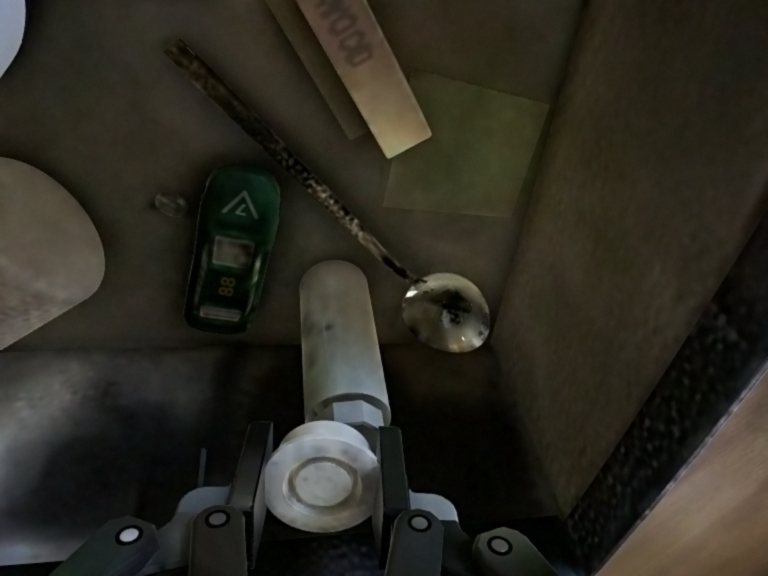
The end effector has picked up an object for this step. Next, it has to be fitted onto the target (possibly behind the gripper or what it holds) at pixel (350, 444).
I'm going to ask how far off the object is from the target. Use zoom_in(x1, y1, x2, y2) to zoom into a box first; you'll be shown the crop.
zoom_in(230, 340, 450, 560)
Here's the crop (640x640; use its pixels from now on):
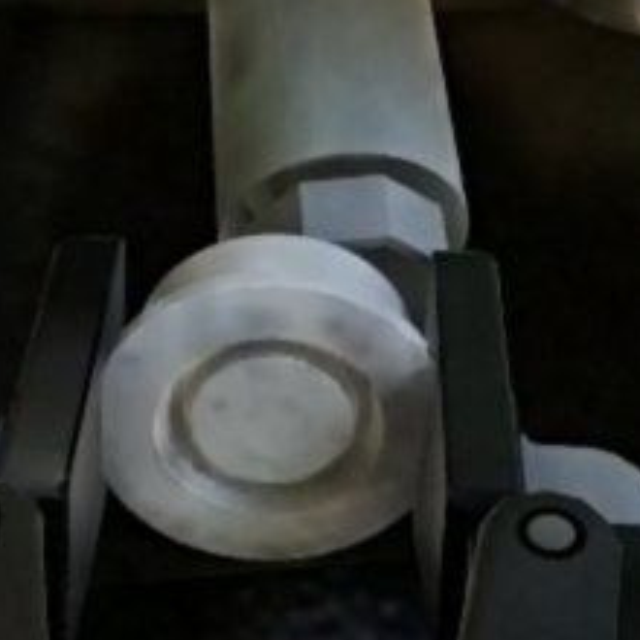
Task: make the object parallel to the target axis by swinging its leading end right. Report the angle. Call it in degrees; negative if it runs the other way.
-5
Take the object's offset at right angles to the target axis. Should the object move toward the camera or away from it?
away
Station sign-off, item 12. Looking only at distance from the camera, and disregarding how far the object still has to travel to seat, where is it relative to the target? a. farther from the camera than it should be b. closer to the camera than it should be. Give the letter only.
b
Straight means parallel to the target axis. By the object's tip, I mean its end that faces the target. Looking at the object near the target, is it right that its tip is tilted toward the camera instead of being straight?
No
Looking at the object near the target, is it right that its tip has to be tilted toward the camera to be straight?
Yes
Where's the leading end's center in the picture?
[275, 344]
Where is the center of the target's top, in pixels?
[351, 305]
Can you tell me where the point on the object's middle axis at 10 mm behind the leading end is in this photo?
[271, 413]
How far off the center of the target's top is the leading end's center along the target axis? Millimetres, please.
6 mm
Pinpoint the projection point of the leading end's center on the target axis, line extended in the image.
[356, 352]
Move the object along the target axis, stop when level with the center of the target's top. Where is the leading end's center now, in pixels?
[272, 296]
